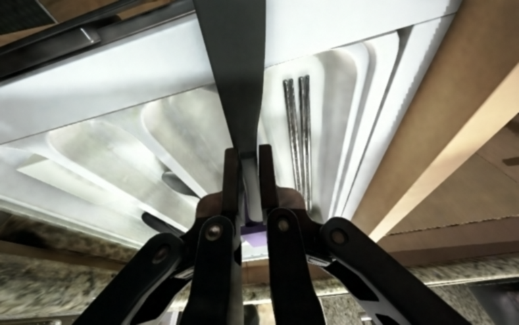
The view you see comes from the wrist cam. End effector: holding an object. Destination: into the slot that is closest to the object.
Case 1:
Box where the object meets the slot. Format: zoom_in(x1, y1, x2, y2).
zoom_in(200, 160, 300, 260)
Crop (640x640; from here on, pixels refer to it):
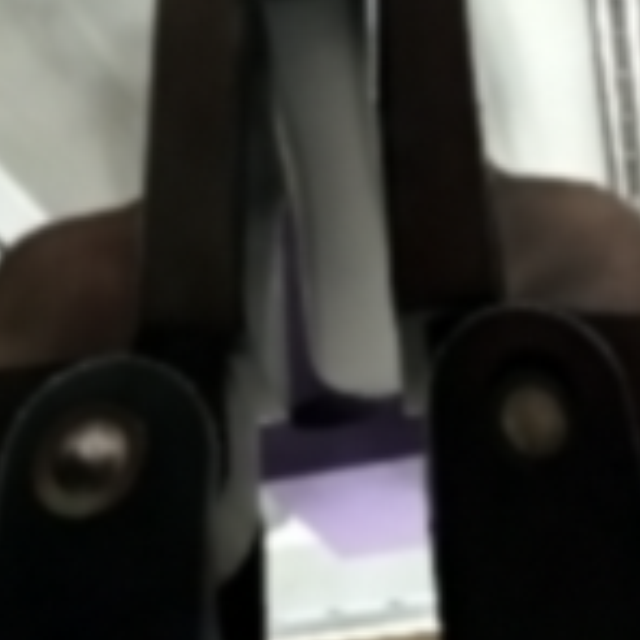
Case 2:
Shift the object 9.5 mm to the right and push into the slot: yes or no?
No. That move goes the wrong way. Tilt the object's rear end 11 degrees to the left and 3 degrees toward the top of the picture, pivoting on its leading end. Shift the object 9.5 mm to the left. Then push it straight in.
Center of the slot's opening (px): (341, 408)
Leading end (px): (378, 386)
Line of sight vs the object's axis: 18 degrees
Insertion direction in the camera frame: [0.24, 0.63, 0.74]
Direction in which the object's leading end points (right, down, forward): [0.05, 0.61, 0.79]
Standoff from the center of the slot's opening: 9.3 mm
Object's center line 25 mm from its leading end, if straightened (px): (340, 327)
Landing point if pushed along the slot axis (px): (391, 405)
